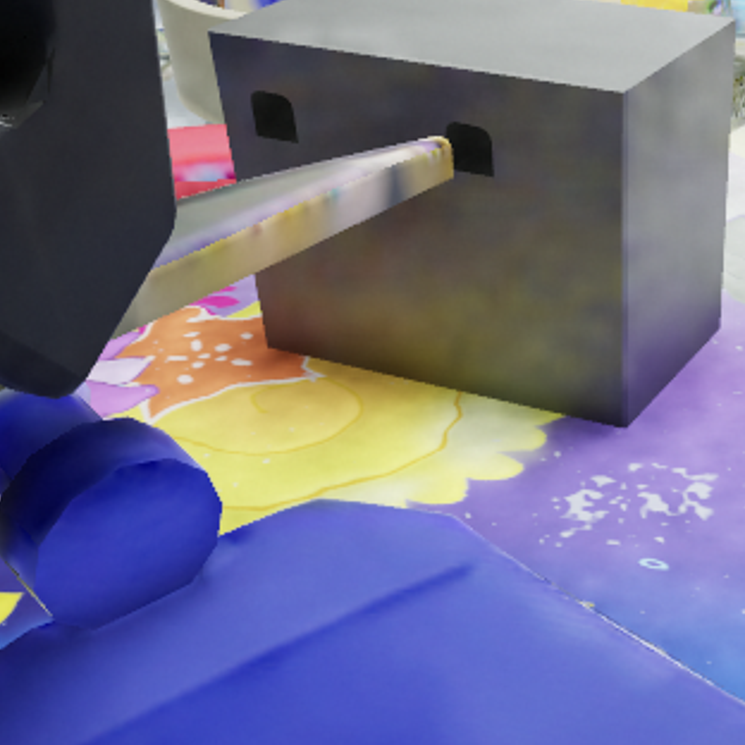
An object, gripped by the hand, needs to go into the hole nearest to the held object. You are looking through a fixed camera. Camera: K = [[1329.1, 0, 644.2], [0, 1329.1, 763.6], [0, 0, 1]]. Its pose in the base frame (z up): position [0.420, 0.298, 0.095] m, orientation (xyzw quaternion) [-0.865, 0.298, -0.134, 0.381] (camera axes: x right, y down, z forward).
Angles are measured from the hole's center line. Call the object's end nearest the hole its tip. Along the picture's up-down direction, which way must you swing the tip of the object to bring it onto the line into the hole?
Upward

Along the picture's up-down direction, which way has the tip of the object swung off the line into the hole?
Downward

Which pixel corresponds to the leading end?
(444, 154)

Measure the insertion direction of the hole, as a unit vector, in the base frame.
[0.88, 0.47, 0.00]

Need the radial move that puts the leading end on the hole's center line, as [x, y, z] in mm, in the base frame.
[-1.8, 3.4, -3.1]

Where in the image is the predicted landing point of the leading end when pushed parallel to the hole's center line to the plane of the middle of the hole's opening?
(499, 121)

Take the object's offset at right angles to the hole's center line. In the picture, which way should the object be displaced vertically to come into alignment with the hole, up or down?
Down

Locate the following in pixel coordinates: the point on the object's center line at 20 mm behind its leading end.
(342, 191)

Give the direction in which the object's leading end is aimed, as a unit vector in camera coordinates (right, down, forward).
[0.30, -0.52, 0.80]

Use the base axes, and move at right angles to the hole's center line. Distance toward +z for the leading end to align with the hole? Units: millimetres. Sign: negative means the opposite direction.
-3

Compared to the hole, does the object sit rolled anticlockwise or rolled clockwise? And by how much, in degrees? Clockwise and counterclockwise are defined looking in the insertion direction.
Anticlockwise, 2°

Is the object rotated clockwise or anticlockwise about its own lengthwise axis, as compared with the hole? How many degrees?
Anticlockwise, 2°

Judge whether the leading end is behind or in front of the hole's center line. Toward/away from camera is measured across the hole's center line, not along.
In front

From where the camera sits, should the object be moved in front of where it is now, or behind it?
behind

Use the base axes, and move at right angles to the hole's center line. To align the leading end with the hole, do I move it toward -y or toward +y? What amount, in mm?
+y, 3 mm

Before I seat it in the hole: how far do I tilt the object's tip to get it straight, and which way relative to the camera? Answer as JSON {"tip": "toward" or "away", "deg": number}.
{"tip": "toward", "deg": 10}

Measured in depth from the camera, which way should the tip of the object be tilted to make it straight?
Toward the camera

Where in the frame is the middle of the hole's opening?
(469, 148)

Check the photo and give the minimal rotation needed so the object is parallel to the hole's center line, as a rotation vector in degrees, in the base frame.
[4, -8, -6]

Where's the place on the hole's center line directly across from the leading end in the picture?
(413, 182)
